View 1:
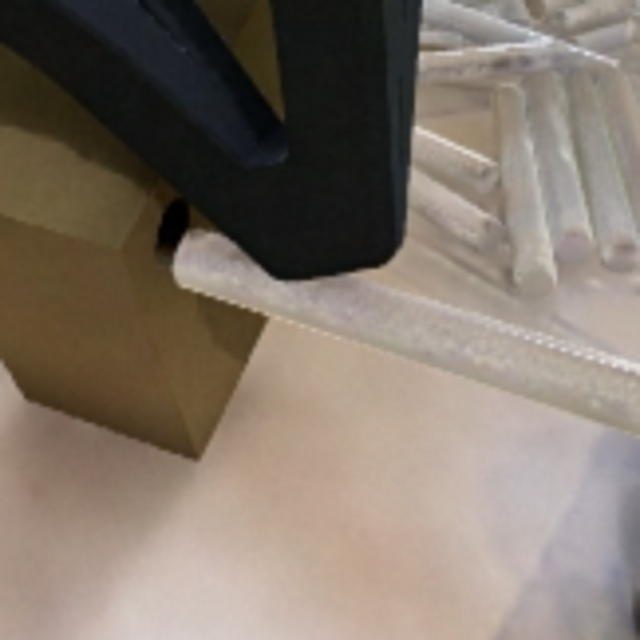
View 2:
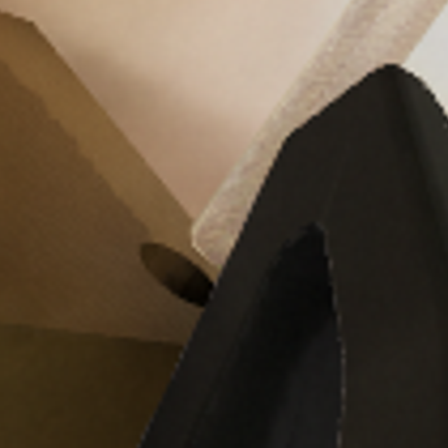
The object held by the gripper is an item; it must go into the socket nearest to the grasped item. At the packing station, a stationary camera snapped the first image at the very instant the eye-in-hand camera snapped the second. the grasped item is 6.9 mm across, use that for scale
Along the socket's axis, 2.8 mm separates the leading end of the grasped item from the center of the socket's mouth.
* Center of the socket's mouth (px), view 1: (172, 232)
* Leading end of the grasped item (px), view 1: (184, 255)
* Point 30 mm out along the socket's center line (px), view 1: (420, 303)
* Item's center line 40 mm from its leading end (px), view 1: (530, 366)
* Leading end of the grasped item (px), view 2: (218, 254)
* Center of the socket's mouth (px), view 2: (180, 274)
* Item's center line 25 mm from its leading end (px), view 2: (381, 26)
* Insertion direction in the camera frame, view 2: [-0.57, 0.80, 0.16]
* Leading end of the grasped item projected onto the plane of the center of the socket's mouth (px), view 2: (200, 279)
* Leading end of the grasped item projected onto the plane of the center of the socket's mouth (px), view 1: (162, 249)

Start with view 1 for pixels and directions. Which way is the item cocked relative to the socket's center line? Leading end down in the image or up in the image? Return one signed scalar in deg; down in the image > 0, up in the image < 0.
-1

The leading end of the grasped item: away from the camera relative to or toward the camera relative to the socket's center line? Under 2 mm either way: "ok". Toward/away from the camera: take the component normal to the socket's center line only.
ok

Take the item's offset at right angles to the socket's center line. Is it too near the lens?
Yes

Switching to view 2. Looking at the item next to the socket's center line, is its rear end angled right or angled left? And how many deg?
Left, 1 degree
